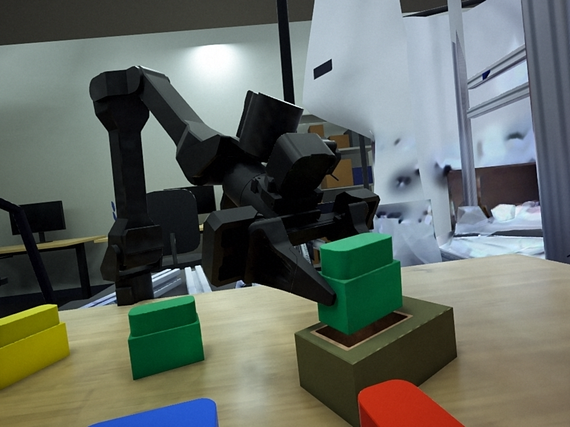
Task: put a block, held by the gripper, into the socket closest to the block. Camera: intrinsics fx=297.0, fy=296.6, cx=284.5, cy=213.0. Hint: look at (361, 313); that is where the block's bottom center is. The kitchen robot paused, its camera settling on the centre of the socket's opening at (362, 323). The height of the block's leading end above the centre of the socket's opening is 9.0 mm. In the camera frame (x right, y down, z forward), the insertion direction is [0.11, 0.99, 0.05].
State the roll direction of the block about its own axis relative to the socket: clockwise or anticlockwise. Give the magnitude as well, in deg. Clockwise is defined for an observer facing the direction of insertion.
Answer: anticlockwise, 1 degree
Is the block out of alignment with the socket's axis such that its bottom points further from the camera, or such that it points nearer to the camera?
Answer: further
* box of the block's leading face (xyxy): [318, 295, 403, 336]
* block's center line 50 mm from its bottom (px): (357, 251)
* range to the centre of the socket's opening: 25.7 cm
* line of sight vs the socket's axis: 66 degrees
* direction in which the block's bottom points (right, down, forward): [0.10, 0.99, 0.12]
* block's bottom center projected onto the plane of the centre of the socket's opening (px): (362, 324)
